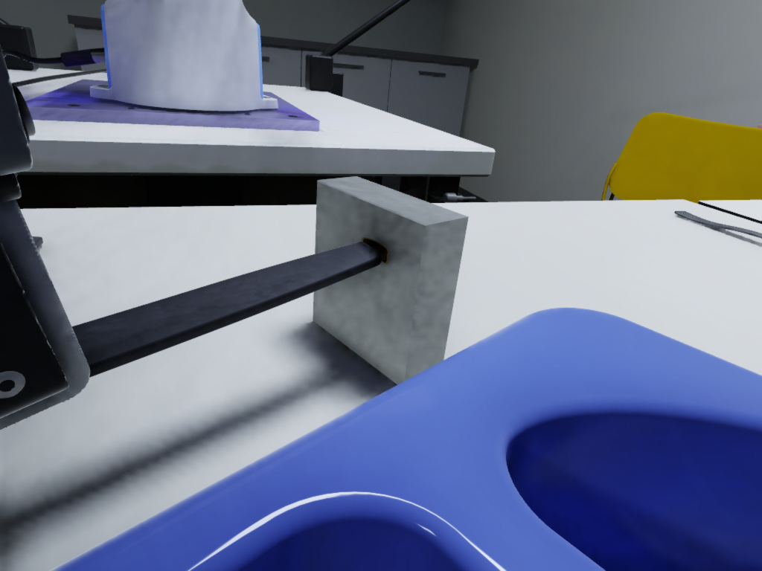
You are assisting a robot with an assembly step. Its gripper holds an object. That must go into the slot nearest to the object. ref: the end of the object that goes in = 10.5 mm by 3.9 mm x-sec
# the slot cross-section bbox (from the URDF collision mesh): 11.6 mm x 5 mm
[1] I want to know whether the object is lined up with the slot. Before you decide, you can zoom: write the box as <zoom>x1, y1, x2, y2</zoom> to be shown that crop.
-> <zoom>250, 170, 410, 330</zoom>
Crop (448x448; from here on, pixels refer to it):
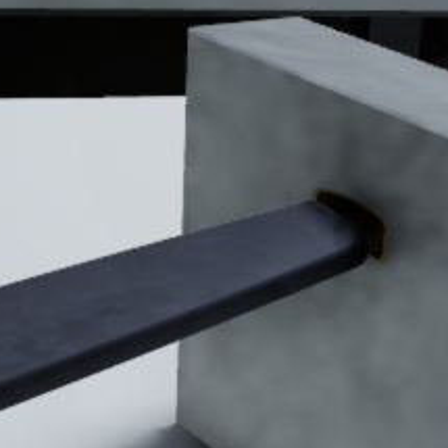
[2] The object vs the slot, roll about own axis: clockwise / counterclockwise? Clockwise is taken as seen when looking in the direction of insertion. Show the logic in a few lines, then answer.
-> Across its leading end, its midline runs from [341, 241] to [348, 214]
Matched to the slot, that would run from [344, 243] to [345, 212]
So it's rolled about 13° clockwise
Answer: Clockwise
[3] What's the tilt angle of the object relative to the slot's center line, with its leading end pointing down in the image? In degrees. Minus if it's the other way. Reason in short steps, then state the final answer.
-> Leading end at [345, 228]
30 mm back along its center line: [115, 303]
If it were straight, that would be at [106, 282]
The difference has a component of 22.5 px down in the image
At about 10.48 px/mm, that's 22.5 / 10.48 = 2.1 mm
Its back end leans asin(2.1 / 30) = 4° that way, so its leading end points up in the image
Answer: -4
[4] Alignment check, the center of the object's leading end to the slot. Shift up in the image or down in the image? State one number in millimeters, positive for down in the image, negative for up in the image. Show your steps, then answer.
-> Leading end at [345, 228], slot at [349, 222]
Gap along the axis ≈ 0.9 mm
Pushed straight in, it lands at [351, 226]
Its miss has a component of 4.9 px down in the image
Scale that way ≈ 9.1 px/mm
Offset = 4.9 / 9.1 = 0.5 mm
Answer: -0.5
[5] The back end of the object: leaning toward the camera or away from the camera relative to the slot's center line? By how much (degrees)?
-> Toward, 1°
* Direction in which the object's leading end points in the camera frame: [0.72, -0.29, 0.63]
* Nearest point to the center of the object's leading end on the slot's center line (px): [343, 223]
